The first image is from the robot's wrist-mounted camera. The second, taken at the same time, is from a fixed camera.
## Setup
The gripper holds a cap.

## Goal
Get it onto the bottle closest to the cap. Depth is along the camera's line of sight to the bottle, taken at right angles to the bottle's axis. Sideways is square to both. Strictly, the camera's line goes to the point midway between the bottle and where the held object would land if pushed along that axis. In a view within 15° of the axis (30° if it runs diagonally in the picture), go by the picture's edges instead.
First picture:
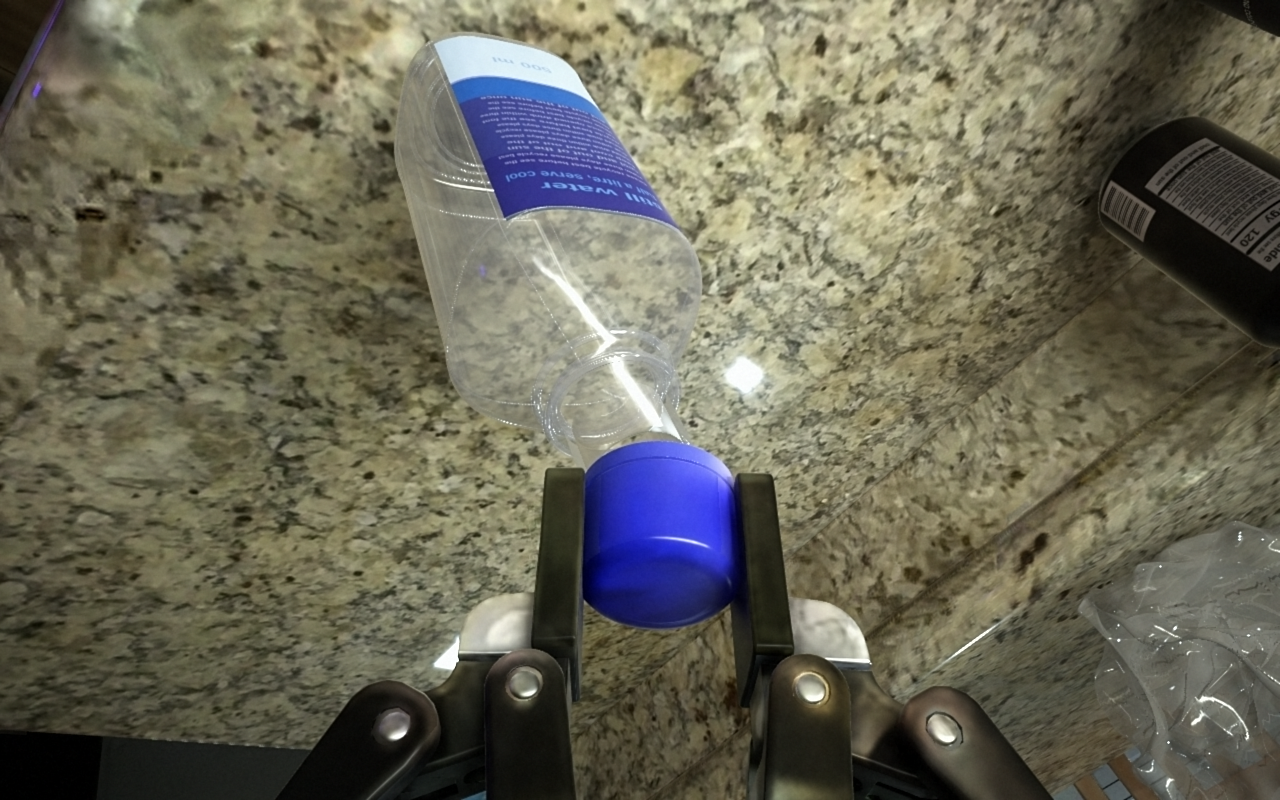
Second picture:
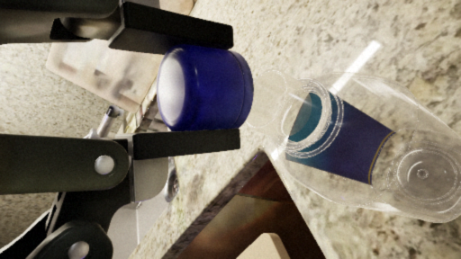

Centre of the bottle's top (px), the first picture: [639, 468]
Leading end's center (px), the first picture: [657, 491]
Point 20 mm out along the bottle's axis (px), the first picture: [671, 540]
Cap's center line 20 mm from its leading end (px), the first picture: [658, 578]
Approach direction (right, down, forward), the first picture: [-0.32, -0.66, 0.68]
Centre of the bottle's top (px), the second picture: [263, 99]
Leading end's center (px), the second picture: [227, 92]
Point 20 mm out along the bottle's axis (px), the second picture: [222, 80]
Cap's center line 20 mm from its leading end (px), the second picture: [179, 90]
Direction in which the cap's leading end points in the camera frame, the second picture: [0.79, -0.06, 0.61]
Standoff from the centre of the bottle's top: 12.7 mm
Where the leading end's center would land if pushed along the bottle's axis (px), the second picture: [251, 102]
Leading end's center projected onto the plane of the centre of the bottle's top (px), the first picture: [637, 447]

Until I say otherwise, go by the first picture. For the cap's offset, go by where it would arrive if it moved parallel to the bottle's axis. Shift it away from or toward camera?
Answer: Away

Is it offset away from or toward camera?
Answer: Toward

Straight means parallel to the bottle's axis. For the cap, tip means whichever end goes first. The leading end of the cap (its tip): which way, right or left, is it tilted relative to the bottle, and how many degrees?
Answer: Right, 18°

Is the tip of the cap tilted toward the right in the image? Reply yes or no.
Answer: yes

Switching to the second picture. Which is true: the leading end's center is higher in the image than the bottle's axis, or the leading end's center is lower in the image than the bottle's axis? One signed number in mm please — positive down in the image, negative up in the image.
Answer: 3.3

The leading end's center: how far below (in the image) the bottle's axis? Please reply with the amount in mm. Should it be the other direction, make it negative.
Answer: 3.3
